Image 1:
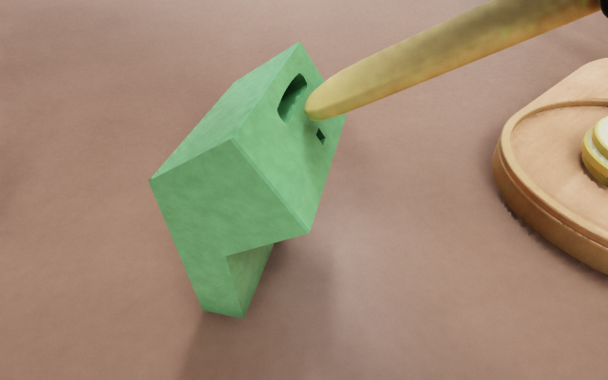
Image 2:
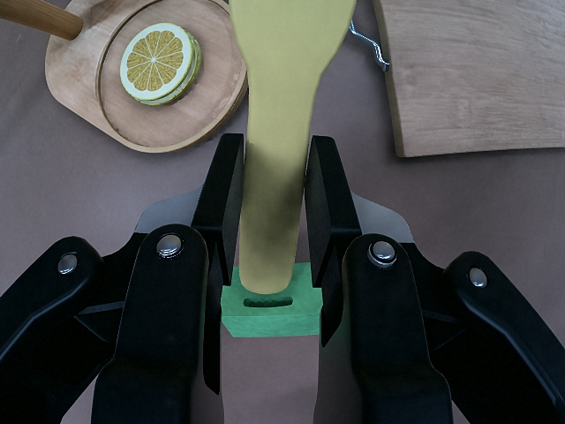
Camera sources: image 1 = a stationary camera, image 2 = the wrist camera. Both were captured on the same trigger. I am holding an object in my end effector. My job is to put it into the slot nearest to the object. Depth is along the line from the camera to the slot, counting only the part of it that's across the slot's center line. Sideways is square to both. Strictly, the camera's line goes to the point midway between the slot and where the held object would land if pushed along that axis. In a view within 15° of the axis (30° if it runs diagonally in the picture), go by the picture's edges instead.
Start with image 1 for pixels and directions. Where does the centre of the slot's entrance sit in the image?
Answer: (292, 95)
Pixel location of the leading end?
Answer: (310, 102)
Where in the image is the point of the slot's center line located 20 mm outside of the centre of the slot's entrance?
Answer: (352, 63)
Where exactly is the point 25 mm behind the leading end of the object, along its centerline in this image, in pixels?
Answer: (383, 70)
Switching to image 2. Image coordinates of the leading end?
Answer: (264, 292)
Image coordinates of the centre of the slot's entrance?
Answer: (267, 302)
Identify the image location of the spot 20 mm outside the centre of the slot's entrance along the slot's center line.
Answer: (261, 282)
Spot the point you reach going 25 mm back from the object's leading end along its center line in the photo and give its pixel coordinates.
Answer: (266, 265)
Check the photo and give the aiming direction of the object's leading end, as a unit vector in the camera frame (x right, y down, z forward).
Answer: [-0.10, 0.70, 0.71]
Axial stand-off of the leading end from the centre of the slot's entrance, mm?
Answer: 2.5 mm
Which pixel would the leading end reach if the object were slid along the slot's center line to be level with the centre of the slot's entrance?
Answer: (264, 294)
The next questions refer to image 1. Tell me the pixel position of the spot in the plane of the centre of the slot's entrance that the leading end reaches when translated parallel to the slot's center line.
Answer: (303, 105)
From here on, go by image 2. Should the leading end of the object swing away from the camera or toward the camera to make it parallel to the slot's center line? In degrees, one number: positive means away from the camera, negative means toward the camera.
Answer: -4
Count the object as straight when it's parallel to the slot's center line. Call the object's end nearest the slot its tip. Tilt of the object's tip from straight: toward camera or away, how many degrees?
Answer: Away, 4°
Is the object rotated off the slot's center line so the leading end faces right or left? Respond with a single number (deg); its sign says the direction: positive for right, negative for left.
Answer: -10
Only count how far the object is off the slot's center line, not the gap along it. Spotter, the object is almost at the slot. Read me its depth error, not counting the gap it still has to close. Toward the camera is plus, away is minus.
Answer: -5.1 mm
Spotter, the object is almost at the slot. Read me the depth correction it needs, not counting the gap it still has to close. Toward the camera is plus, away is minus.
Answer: +5.1 mm
